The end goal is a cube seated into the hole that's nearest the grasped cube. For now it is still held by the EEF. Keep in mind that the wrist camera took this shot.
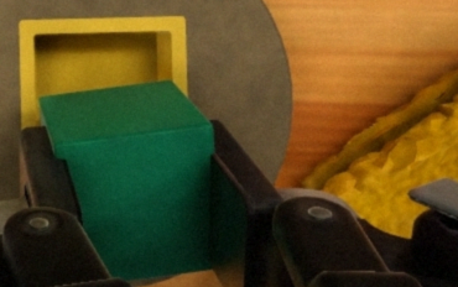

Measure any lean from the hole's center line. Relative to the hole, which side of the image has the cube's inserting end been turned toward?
Left
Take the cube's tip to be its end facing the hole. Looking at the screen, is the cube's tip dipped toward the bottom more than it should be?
No
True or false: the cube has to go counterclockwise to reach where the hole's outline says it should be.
False.
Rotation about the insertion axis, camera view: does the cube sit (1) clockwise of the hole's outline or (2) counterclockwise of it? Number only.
2
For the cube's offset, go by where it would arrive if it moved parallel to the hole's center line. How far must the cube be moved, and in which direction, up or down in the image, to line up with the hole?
10.0 mm up
